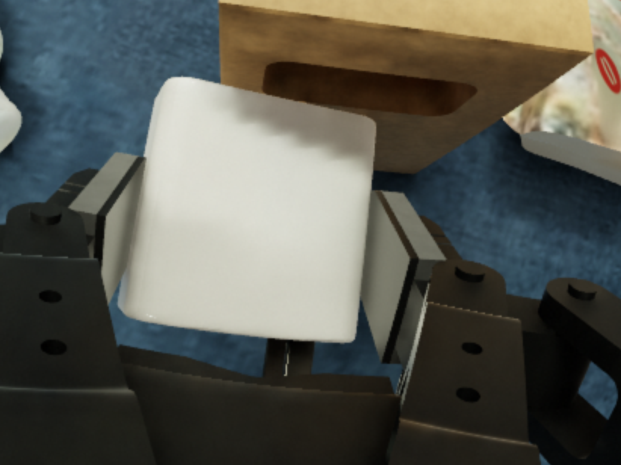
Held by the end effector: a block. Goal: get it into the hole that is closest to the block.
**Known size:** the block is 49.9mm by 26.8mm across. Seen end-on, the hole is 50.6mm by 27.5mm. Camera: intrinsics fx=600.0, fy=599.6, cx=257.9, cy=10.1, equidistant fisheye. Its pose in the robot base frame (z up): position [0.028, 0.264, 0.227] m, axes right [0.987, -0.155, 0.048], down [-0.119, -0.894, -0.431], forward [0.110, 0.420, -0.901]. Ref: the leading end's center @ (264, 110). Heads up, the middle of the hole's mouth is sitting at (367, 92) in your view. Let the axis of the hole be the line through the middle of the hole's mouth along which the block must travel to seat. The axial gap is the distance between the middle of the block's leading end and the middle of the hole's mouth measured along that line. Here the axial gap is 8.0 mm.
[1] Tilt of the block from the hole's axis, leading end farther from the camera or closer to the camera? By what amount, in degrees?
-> 0°

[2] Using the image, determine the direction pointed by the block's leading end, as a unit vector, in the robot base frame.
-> [0.29, 0.96, 0.00]

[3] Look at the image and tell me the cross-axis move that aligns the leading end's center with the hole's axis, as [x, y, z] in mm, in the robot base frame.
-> [23.2, -6.7, -0.3]

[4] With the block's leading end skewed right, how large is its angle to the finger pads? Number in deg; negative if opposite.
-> 0

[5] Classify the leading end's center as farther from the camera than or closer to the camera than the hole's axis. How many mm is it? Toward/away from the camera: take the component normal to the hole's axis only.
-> Closer, 3.0 mm

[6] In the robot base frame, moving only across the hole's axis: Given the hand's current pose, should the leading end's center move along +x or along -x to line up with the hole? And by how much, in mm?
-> +x, 23.2 mm

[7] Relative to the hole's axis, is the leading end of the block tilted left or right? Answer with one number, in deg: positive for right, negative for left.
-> 1

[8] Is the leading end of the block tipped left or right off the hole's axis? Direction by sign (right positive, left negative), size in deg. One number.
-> 1

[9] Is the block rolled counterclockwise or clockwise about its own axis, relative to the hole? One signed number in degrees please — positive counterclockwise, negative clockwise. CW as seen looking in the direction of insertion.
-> -15

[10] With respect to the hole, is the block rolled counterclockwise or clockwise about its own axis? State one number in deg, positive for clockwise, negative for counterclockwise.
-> 15

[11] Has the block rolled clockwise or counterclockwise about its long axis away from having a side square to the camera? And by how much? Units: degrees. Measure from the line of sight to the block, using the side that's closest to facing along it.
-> Clockwise, 16°

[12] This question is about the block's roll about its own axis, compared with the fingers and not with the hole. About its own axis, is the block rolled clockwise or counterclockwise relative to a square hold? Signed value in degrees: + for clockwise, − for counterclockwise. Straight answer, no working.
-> 14
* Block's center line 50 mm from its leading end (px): (233, 325)
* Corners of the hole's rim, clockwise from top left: (266, 58), (485, 85), (446, 118), (260, 96)
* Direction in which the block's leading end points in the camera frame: [0.13, -0.89, 0.43]
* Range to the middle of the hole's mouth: 14.6 cm
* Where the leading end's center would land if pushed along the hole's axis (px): (268, 79)
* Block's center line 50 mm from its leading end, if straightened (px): (236, 325)
